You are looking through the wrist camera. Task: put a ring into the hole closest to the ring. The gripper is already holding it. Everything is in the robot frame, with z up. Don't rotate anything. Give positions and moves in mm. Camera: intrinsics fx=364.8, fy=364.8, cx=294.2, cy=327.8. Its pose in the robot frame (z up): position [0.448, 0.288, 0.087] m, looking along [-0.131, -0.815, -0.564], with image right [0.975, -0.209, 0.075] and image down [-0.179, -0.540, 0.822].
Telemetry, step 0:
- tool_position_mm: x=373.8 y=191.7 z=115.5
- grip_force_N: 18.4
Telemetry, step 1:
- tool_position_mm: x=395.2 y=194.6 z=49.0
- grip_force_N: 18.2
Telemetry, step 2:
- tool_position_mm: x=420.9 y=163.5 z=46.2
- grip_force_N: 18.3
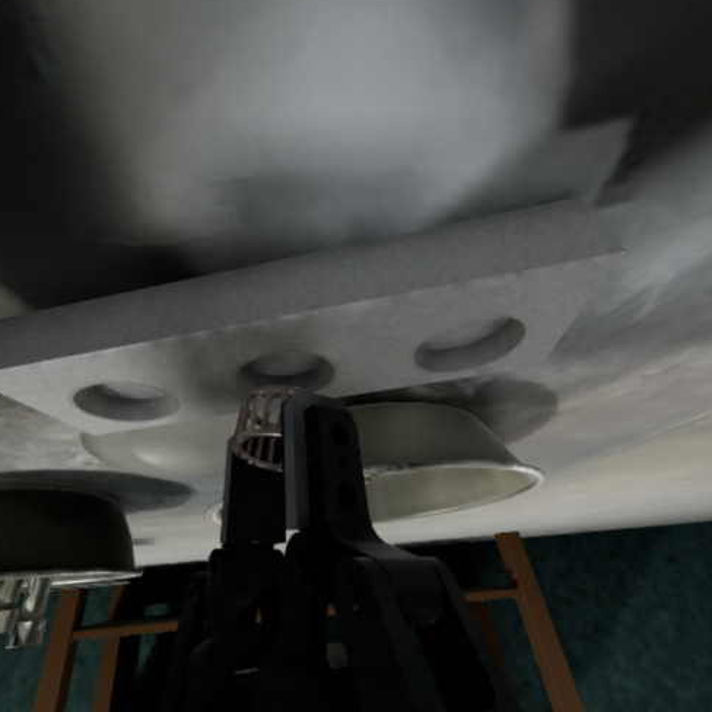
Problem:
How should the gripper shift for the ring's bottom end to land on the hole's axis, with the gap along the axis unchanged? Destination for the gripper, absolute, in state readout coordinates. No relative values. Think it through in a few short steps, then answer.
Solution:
Now at x=420.9 y=163.5 z=46.2
Move by x=0.9 y=1.9 z=0.0
x: 420.9 + 0.9 = 421.8
y: 163.5 + 1.9 = 165.4
z: 46.2 + 0.0 = 46.2
=> x=421.8 y=165.4 z=46.2
